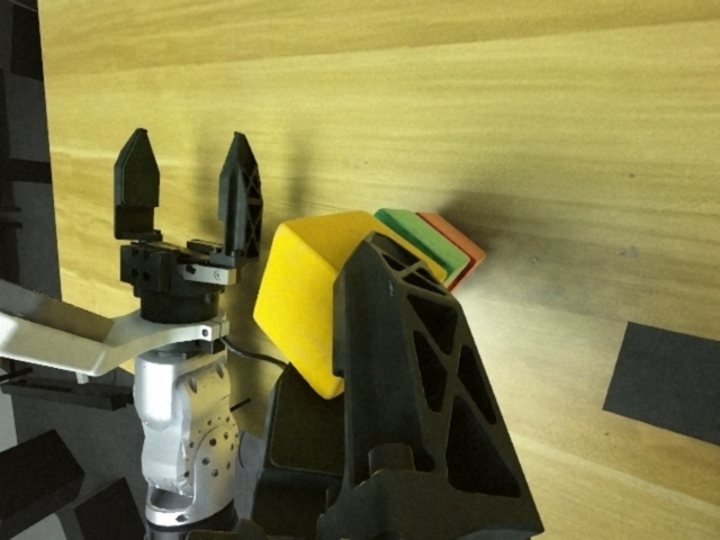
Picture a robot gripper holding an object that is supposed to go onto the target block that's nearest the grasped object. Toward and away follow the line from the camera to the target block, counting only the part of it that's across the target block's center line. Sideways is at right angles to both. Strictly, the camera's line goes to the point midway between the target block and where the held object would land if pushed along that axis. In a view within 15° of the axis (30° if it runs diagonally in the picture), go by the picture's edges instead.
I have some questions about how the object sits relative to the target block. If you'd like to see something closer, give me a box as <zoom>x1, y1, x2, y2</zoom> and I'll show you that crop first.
<zoom>260, 100, 560, 400</zoom>
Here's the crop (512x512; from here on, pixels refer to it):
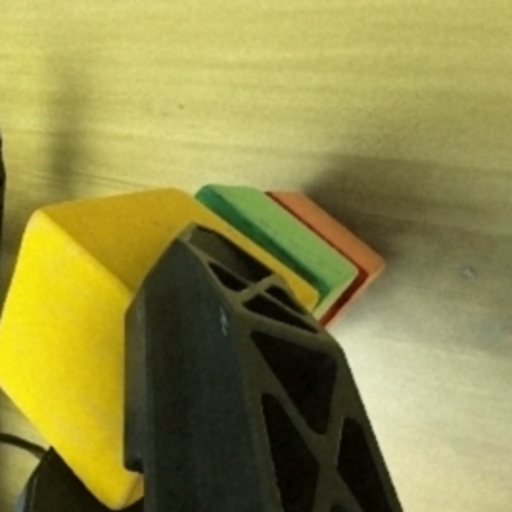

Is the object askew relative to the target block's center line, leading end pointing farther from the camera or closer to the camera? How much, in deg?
closer, 14°

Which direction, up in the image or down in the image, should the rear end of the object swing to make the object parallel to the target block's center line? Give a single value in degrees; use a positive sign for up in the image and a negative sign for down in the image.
0

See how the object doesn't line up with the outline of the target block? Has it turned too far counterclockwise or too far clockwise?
counterclockwise

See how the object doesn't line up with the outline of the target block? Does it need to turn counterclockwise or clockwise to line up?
clockwise

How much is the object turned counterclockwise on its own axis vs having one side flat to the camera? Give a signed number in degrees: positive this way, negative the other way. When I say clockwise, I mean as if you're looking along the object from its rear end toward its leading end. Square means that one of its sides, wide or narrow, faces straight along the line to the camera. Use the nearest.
33

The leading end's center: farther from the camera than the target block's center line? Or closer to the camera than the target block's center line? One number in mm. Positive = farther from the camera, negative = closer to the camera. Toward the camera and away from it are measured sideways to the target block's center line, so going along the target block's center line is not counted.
-3.8

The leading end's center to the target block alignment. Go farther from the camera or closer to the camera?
farther

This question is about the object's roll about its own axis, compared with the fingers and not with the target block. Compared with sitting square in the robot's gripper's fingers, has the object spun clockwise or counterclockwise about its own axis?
counterclockwise

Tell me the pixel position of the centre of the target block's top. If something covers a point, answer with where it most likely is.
[215, 297]

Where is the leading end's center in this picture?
[208, 308]

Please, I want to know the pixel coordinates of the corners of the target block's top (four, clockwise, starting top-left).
[201, 180], [332, 288], [229, 410], [117, 304]

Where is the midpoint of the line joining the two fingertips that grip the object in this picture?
[149, 313]

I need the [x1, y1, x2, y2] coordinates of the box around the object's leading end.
[121, 182, 325, 430]

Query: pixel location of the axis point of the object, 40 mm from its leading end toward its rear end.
[72, 365]

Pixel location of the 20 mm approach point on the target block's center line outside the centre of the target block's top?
[179, 311]

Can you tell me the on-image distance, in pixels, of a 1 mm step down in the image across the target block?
4.1

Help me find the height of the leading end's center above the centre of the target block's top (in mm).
13.8 mm

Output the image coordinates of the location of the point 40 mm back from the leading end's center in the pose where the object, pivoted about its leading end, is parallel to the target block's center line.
[110, 348]

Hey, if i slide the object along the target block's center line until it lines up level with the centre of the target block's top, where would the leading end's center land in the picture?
[231, 299]
